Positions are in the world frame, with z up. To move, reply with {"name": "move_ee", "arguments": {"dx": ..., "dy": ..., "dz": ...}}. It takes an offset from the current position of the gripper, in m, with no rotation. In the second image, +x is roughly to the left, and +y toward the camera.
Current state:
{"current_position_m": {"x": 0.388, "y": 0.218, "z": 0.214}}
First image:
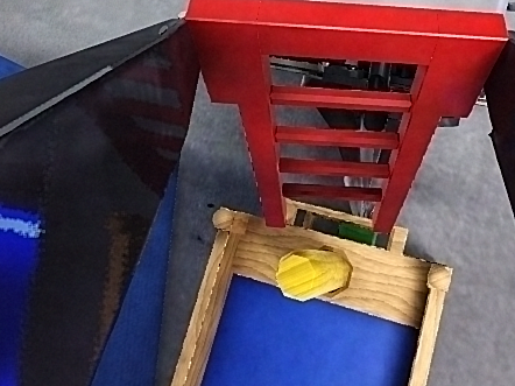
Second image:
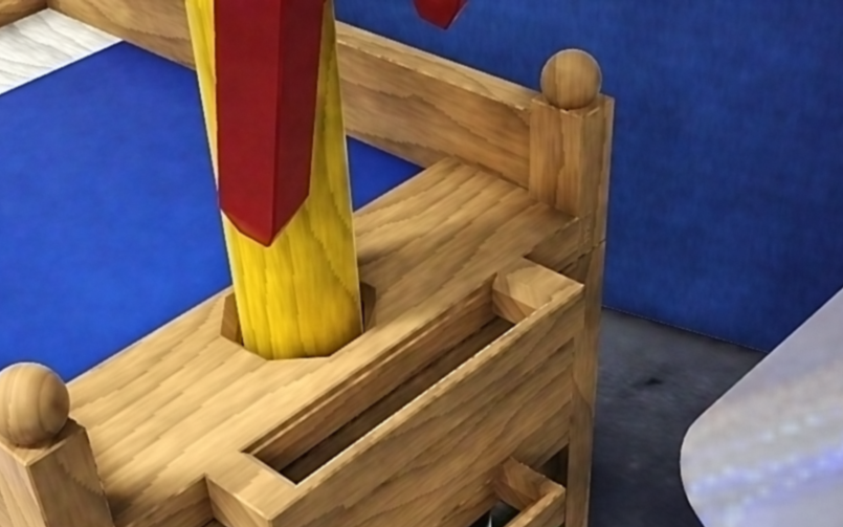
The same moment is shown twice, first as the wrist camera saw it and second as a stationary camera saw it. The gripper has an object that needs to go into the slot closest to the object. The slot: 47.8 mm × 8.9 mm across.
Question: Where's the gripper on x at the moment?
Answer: 0.388 m
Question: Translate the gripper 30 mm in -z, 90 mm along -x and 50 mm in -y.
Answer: {"name": "move_ee", "arguments": {"dx": -0.090, "dy": -0.050, "dz": -0.030}}
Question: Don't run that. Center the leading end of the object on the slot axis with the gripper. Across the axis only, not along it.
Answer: {"name": "move_ee", "arguments": {"dx": -0.004, "dy": -0.001, "dz": 0.000}}
